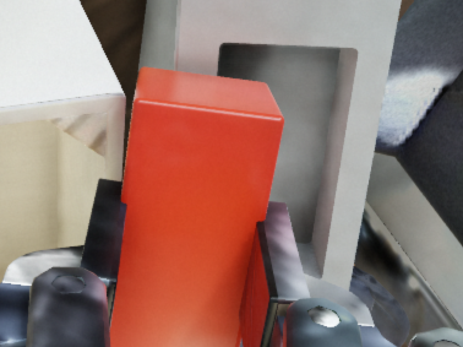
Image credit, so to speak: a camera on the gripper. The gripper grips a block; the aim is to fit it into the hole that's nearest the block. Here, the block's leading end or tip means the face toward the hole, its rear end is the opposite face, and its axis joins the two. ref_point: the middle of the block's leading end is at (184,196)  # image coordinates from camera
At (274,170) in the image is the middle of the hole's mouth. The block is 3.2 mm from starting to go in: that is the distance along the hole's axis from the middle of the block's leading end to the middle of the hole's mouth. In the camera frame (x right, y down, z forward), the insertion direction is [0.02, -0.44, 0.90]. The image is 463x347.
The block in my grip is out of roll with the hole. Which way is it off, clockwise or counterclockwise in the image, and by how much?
Clockwise, by 5°.
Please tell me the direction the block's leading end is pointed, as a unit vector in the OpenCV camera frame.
[0.00, -0.34, 0.94]
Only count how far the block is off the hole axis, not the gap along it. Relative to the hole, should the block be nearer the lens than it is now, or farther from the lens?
Nearer
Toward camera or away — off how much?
2.3 mm away from the camera.
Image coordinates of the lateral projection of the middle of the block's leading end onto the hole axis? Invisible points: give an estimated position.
(275,176)
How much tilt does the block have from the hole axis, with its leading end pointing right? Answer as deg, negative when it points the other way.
-2
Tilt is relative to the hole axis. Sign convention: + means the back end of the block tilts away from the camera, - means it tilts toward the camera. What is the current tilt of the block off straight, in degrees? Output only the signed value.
-6
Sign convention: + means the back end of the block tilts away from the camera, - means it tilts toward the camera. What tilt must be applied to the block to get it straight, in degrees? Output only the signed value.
+6
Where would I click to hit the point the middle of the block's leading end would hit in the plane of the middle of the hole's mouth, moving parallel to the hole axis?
(184,190)
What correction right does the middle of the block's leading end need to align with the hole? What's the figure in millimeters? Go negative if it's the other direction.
21.8
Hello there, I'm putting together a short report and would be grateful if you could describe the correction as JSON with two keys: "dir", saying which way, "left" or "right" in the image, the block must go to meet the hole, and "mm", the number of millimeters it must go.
{"dir": "right", "mm": 21.8}
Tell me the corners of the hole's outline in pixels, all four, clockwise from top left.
(219,41), (359,48), (321,281), (201,275)
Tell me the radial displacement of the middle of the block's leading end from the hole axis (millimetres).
22.0 mm
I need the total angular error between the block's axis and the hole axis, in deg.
6 degrees
